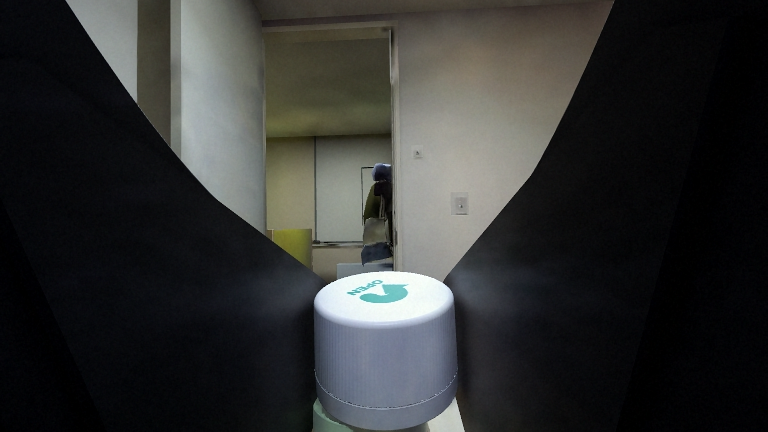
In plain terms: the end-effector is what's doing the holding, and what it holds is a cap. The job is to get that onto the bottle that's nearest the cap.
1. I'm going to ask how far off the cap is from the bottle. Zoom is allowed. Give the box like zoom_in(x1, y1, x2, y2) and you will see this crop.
zoom_in(220, 152, 500, 432)
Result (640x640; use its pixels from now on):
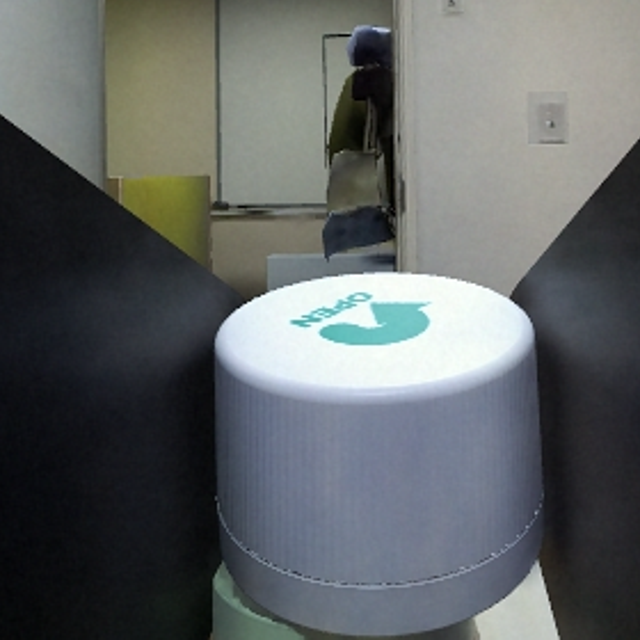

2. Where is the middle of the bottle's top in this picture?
[342, 555]

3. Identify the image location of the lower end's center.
[381, 519]

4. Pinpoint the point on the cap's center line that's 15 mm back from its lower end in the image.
[375, 375]

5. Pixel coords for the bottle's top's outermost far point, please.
[344, 502]

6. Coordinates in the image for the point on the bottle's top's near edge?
[340, 627]

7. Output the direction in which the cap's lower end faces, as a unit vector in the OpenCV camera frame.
[0.03, 0.99, 0.16]

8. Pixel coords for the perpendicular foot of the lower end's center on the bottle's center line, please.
[341, 520]

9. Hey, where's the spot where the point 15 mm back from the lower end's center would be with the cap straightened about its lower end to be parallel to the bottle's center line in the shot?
[378, 365]

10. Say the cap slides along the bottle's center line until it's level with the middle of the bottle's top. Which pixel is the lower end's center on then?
[381, 554]

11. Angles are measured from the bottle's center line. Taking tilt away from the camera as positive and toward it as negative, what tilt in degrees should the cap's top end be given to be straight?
+11.0°
